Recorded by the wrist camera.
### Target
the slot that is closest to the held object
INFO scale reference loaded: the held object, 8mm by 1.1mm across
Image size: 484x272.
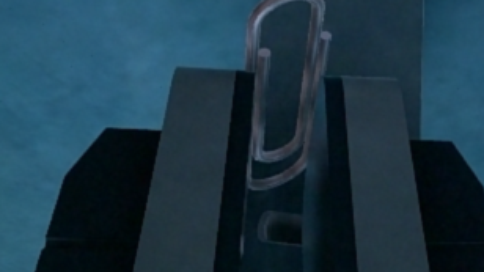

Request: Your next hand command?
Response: Twist the held object 32 degrees clockwise, as seen from its back end. Shift the held object 5 mm right. Then guide it straight in.
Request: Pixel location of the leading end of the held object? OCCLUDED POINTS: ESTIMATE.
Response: [275, 184]
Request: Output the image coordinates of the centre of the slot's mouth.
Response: [309, 231]
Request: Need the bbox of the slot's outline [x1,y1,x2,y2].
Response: [263, 213, 355, 249]
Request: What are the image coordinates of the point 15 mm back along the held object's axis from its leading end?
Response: [284, 93]
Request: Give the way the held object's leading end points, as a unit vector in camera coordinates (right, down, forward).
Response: [-0.17, 0.71, 0.68]
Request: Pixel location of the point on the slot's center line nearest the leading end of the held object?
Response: [317, 186]
